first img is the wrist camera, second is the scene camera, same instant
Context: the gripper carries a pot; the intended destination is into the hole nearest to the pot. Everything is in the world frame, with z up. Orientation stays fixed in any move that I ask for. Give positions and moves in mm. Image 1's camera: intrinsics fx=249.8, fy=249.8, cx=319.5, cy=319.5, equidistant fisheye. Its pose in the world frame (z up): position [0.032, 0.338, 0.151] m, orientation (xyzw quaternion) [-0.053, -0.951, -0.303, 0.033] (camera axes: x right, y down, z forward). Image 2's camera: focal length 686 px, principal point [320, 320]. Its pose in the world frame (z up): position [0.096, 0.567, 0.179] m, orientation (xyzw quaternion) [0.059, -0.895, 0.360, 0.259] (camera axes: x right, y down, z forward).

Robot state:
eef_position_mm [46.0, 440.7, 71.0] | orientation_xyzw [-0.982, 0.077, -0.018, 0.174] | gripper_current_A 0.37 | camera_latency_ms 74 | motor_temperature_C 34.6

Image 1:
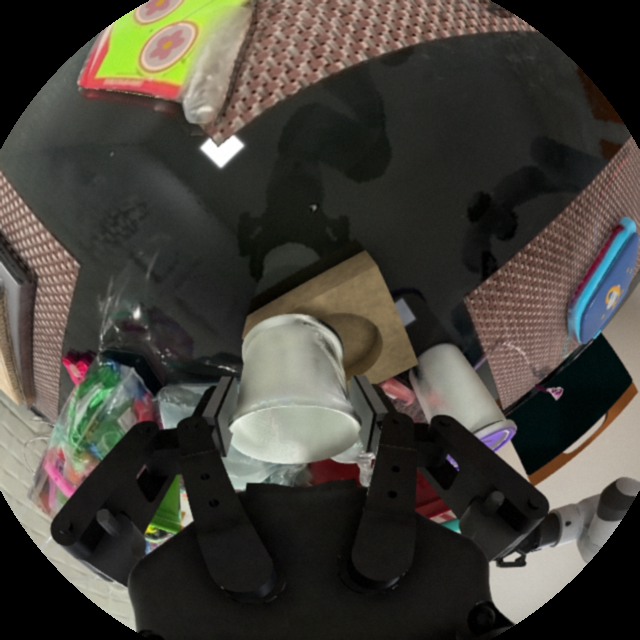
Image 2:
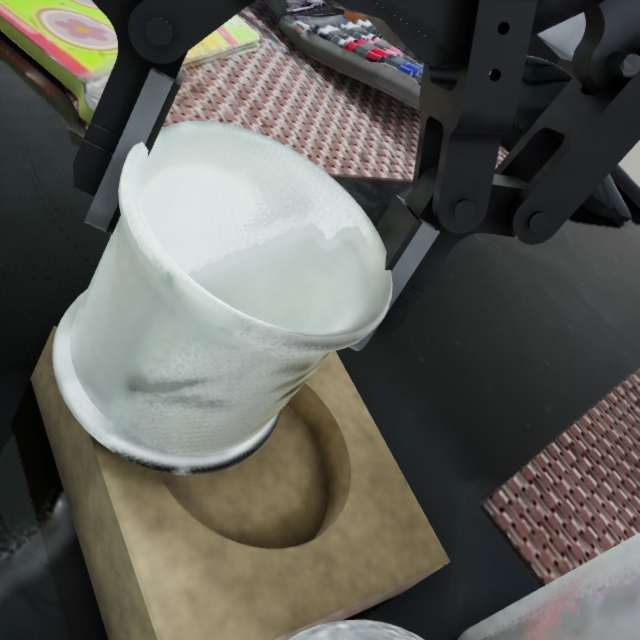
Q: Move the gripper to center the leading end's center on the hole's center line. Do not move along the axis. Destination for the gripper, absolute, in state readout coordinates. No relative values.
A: [17.2, 451.4, 71.0]
